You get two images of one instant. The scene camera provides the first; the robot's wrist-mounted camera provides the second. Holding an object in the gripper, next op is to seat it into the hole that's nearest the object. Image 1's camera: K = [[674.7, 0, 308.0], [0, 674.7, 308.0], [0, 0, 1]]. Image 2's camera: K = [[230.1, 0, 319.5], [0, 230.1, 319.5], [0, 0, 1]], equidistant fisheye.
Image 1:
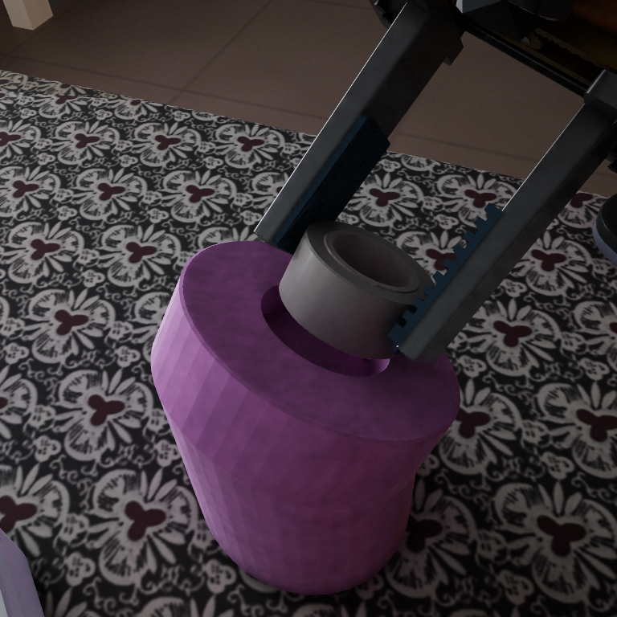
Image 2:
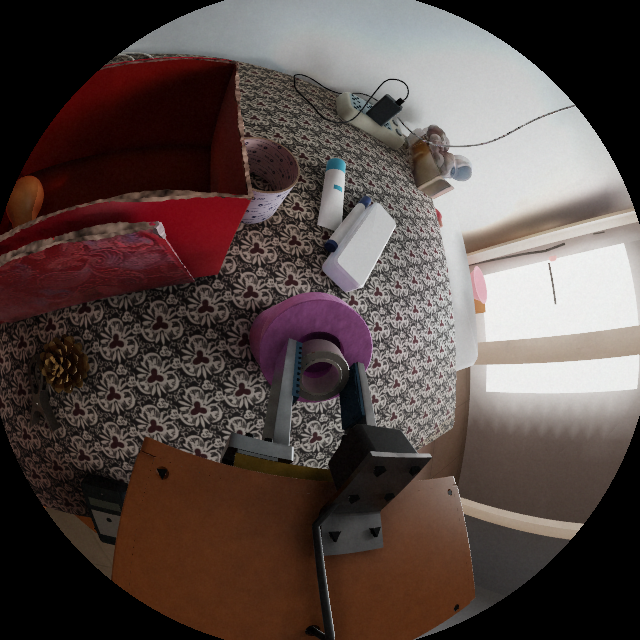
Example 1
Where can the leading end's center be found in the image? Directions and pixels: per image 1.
[342, 313]
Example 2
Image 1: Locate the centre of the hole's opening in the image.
[326, 327]
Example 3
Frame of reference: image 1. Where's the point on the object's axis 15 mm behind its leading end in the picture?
[366, 270]
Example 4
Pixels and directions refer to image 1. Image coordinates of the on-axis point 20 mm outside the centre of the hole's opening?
[358, 270]
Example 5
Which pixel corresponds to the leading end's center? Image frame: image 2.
[315, 363]
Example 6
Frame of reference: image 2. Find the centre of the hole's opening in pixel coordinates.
[317, 357]
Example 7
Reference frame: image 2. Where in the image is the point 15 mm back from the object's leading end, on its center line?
[319, 375]
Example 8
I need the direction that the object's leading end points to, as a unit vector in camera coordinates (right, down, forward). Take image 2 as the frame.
[-0.18, -0.32, 0.93]
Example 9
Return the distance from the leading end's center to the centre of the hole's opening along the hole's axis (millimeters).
5 mm
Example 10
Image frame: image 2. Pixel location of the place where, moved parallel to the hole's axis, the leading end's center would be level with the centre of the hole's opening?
[314, 360]
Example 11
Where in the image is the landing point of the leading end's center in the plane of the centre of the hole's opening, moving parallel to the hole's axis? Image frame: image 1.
[335, 325]
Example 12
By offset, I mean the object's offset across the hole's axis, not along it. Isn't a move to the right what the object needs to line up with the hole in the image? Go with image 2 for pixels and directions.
Yes
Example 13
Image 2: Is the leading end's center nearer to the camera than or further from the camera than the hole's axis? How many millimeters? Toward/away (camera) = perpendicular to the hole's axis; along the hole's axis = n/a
Further, 2 mm
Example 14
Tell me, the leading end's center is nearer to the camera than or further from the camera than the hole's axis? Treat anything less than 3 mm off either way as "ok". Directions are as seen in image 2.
ok
